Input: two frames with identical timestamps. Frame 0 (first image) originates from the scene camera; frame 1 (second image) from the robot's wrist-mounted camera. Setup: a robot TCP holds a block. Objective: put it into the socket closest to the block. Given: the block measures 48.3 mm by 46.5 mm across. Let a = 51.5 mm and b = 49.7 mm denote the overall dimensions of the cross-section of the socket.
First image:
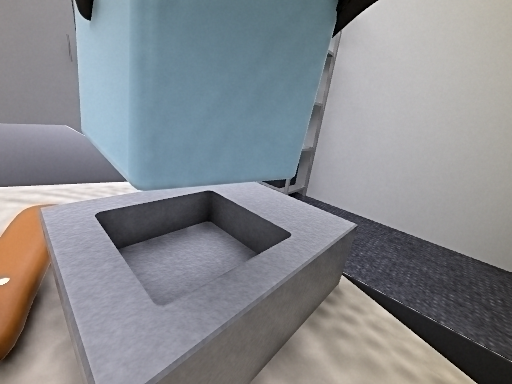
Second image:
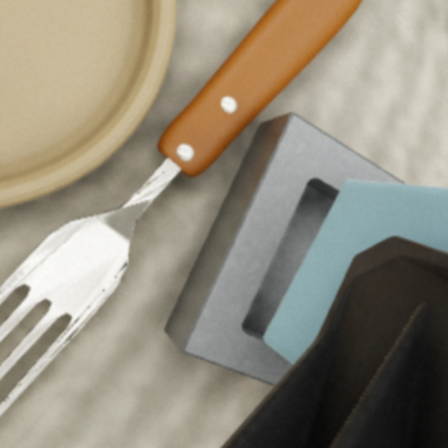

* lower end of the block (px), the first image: (190, 158)
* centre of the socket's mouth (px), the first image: (195, 224)
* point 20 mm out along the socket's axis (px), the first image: (197, 170)
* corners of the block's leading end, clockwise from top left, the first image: (81, 135), (211, 144), (296, 179), (133, 195)
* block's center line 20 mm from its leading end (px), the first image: (197, 87)
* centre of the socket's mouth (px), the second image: (343, 285)
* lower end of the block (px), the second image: (368, 295)
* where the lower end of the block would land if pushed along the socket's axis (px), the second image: (333, 284)
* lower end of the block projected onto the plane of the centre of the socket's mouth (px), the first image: (188, 227)
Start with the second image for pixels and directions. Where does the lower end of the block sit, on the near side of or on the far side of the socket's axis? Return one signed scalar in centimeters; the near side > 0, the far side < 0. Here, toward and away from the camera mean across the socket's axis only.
0.33
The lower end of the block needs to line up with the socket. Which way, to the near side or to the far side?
far side
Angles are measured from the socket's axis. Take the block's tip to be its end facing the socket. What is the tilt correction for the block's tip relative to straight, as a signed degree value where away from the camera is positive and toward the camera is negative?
+4°
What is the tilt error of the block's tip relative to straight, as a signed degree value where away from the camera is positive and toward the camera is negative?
-4°
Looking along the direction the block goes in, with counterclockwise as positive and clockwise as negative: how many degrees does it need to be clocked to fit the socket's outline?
3°
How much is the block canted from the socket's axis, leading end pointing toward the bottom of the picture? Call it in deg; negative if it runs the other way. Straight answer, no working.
-3
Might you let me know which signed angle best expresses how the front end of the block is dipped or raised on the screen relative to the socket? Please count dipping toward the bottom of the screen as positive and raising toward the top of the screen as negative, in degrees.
-3°
